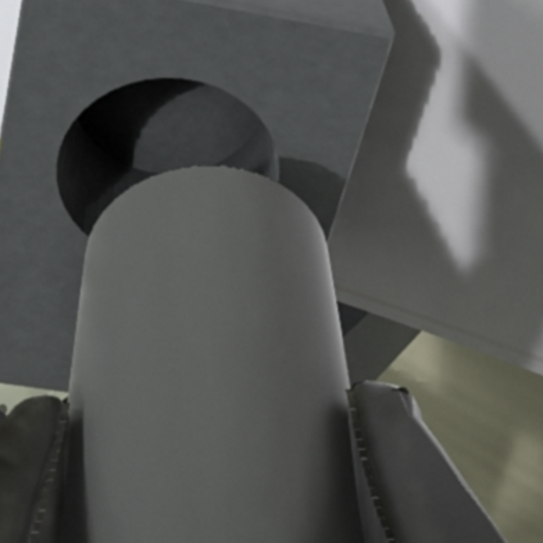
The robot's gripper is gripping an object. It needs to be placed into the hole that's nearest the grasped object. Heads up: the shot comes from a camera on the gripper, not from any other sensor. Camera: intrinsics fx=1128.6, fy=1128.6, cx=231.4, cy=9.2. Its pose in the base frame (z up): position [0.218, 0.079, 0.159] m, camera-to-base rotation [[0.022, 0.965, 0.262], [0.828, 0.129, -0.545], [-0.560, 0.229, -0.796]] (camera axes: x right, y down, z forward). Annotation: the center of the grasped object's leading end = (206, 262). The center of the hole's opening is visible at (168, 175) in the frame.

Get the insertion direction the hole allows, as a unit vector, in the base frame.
[-0.18, -0.58, -0.79]
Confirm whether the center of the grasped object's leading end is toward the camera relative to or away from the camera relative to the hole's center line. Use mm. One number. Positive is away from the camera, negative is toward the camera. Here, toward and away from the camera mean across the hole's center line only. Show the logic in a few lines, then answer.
Leading end at (206, 262), hole at (168, 175)
Gap along the axis ≈ 20.6 mm
Pushed straight in, it lands at (203, 156)
Its miss has a component of 17.8 px toward the camera
Scale that way ≈ 6.78 px/mm
Offset = 17.8 / 6.78 = 2.6 mm
So: -2.6
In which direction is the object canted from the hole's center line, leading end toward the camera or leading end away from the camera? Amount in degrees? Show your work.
If it were straight, the object would be seen about 38° from end-on
It's seen about 41° from end-on
Its rear end leans 41 - 38 = 3° away from the camera, so its leading end points toward the camera
So: 3° toward
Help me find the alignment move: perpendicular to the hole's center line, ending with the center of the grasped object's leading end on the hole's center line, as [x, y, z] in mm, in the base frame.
[2.5, -3.9, 2.3]
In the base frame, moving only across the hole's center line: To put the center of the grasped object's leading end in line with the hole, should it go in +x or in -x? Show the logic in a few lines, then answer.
Move right ≈ -4.4 mm, along [0.03, 0.80, -0.59]
Move away from the camera ≈ 2.6 mm, along [0.98, -0.13, -0.13]
x: -4.4 × 0.03 + 2.6 × 0.98 = 2.4 mm
So: +x
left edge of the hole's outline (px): (56, 176)
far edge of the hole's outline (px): (169, 264)
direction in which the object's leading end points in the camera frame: [-0.03, -0.47, 0.88]
